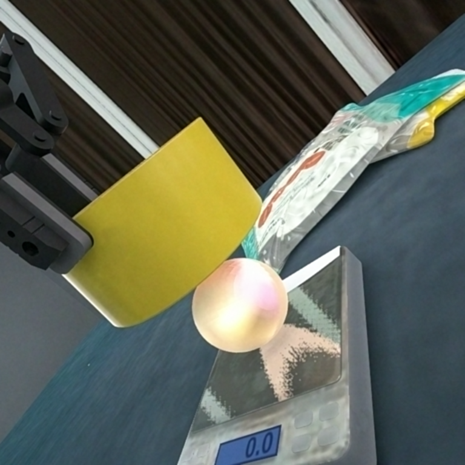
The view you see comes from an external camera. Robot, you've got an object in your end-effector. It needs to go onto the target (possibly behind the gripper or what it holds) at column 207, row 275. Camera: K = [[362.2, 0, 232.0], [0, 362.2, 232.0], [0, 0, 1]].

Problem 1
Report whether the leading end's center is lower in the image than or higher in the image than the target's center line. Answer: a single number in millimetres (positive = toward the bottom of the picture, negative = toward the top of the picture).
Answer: -0.3
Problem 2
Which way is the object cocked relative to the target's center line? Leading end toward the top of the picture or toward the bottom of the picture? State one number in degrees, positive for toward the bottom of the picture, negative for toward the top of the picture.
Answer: 7
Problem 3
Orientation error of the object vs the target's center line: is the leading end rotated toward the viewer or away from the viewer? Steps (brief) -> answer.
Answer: If it were straight, the object would be seen about 81° from end-on
It's seen about 75° from end-on
Its tail end leans 81 - 75 = 6° toward the viewer, so its leading end points away from the viewer
Answer: away
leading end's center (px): (186, 255)
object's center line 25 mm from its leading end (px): (156, 220)
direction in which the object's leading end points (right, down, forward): [0.60, 0.75, 0.29]
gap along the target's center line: 14.9 mm
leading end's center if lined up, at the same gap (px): (187, 256)
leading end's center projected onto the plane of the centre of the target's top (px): (205, 272)
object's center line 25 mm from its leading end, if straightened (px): (151, 224)
